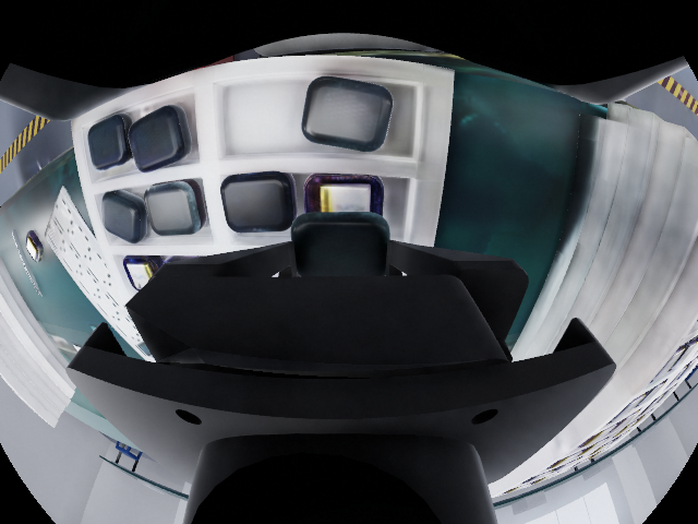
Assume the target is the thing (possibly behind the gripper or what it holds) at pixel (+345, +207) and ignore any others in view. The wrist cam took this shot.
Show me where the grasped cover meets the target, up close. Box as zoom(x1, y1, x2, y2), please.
zoom(250, 170, 400, 320)
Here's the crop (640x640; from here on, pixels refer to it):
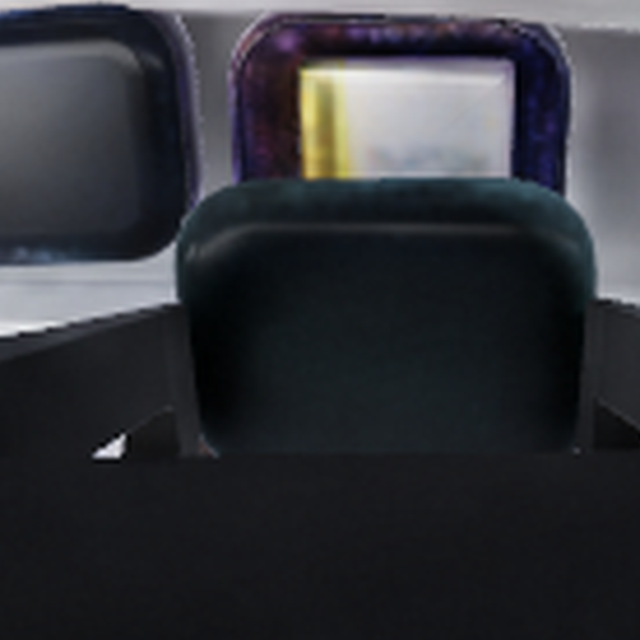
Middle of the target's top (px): (405, 159)
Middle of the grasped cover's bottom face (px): (385, 340)
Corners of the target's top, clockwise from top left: (295, 63), (516, 66), (507, 251), (301, 247)
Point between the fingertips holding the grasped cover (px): (385, 353)
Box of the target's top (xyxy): [295, 63, 516, 251]
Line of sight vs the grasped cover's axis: 29 degrees
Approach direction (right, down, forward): [0.02, -0.51, 0.86]
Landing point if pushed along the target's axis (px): (397, 216)
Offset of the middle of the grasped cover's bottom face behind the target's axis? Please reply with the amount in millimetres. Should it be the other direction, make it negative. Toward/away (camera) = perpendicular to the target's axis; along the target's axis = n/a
+8.5
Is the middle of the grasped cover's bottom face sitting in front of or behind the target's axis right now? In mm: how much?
8.5 mm behind
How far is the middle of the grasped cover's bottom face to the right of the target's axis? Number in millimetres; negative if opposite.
-0.4
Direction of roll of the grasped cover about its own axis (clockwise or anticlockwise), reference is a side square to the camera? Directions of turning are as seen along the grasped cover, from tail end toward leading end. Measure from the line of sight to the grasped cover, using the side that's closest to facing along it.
Anticlockwise
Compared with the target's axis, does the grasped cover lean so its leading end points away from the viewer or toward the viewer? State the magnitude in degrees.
1 degree toward
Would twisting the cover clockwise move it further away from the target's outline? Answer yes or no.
No
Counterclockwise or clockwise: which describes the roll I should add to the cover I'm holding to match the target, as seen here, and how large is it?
Clockwise, 2°.
